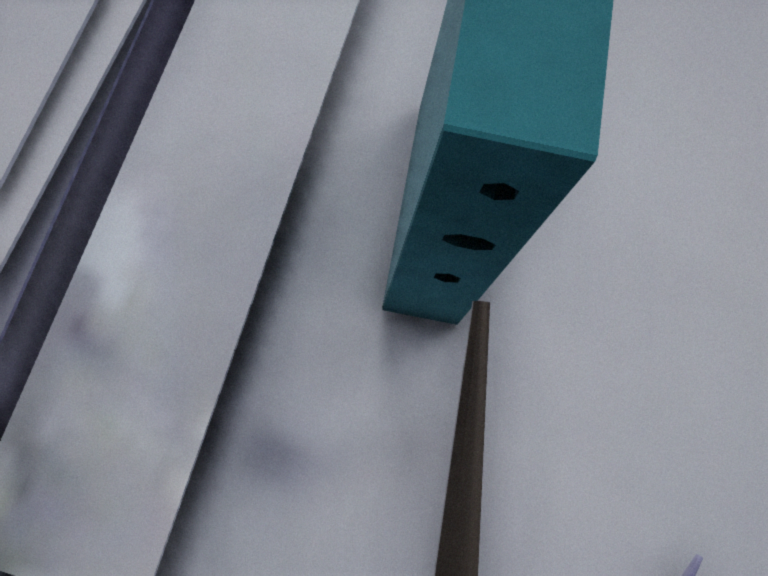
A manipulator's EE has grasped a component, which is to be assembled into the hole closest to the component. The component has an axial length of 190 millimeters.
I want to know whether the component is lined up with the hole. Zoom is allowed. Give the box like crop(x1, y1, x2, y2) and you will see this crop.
crop(260, 180, 640, 560)
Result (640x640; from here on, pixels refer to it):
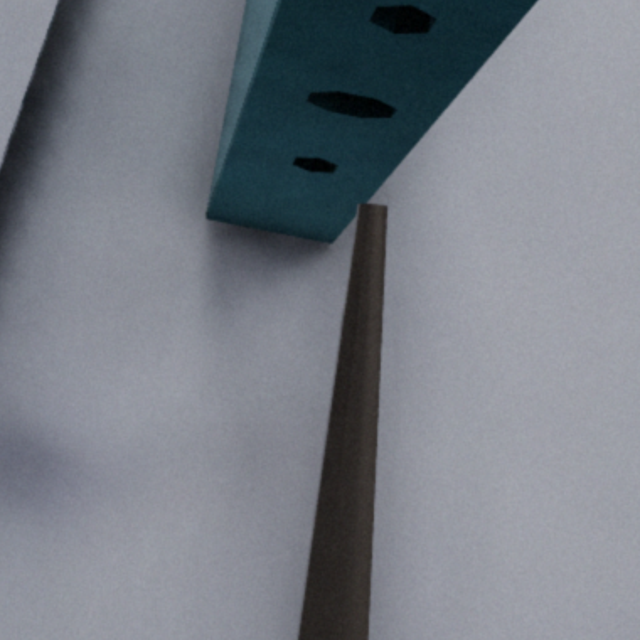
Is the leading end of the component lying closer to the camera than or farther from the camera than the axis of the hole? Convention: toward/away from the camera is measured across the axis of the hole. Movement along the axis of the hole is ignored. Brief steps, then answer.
Leading end at [372, 205], hole at [351, 105]
Gap along the axis ≈ 6.5 mm
Pushed straight in, it lands at [383, 130]
Its miss has a component of 20.2 px farther from the camera
Scale that way ≈ 4.46 px/mm
Offset = 20.2 / 4.46 = 4.5 mm
Final answer: farther
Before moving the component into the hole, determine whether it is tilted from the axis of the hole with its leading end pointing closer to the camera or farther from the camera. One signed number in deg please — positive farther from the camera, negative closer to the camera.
-12
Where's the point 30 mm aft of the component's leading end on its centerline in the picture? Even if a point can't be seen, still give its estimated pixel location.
[337, 586]
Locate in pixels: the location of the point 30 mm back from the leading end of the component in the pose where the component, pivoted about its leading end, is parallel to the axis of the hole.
[315, 595]
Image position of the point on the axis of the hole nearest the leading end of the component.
[339, 183]
